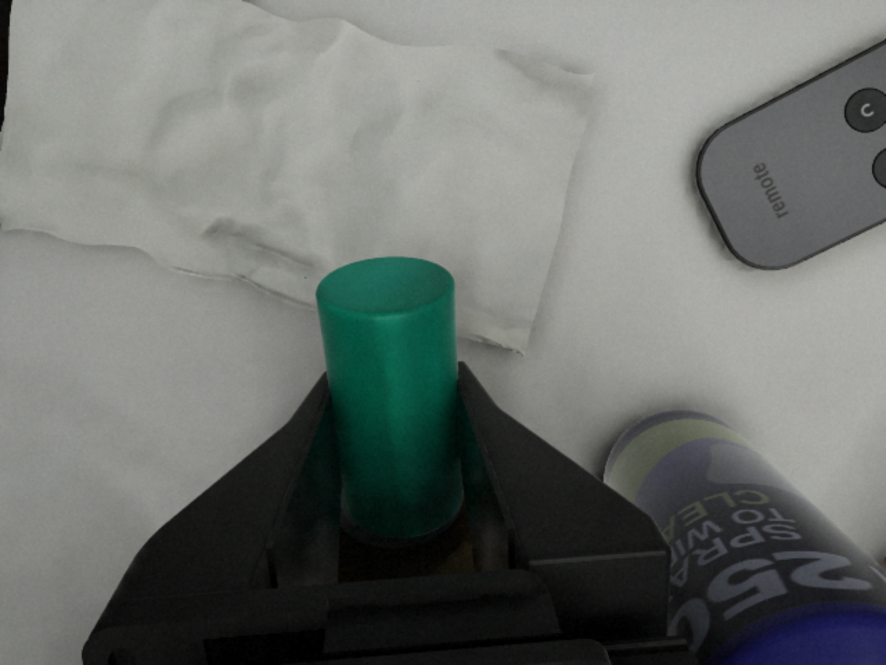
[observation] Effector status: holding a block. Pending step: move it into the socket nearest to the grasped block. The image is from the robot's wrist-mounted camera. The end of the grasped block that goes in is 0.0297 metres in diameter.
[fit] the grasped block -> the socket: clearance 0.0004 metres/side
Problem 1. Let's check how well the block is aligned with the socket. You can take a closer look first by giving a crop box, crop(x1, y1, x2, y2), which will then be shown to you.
crop(210, 225, 650, 665)
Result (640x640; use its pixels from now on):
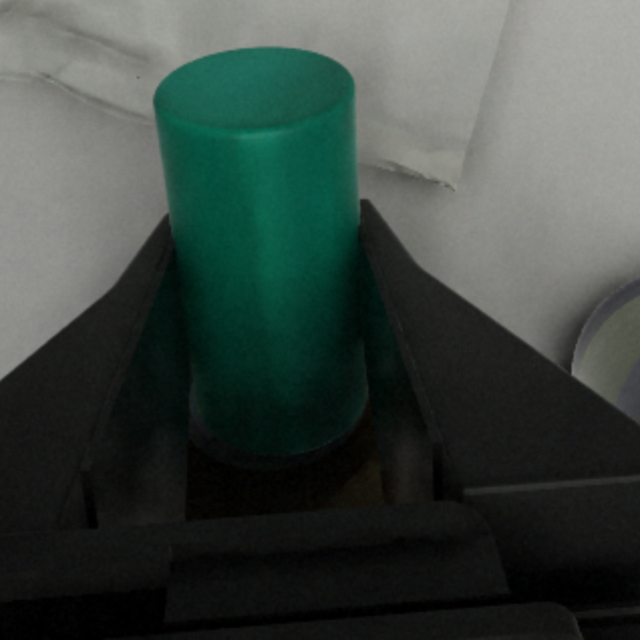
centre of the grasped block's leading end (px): x=282, y=395
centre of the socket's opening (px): x=271, y=391
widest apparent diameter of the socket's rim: 165 px
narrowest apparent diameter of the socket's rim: 126 px
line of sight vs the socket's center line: 41.5 degrees
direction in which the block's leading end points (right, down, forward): [0.05, 0.87, 0.49]
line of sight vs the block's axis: 48.0 degrees
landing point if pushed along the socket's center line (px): x=284, y=423
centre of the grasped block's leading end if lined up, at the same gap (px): x=269, y=363
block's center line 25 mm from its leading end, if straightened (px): x=274, y=290

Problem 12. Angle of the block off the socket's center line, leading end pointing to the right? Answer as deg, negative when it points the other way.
+0.8

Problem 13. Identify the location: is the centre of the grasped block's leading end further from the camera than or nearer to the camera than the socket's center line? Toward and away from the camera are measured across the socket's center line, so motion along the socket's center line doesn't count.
nearer

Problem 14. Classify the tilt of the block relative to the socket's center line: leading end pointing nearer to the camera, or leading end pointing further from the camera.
nearer

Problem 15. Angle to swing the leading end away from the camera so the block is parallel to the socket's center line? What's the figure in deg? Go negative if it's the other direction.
+6.8
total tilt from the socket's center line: 6.9 degrees
